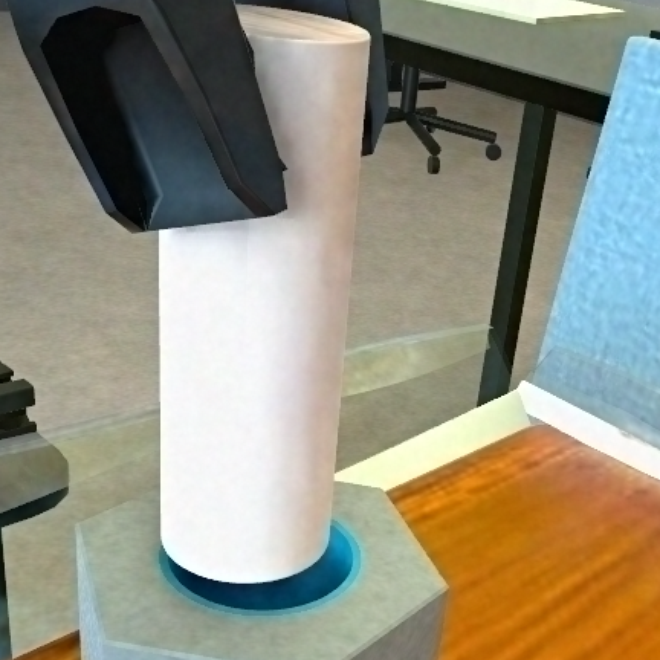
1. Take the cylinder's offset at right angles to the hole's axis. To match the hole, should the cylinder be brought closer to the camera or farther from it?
Farther
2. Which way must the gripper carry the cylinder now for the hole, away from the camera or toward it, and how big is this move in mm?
Away from the camera, 3 mm.
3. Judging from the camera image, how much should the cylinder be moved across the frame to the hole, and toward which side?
3 mm toward the right
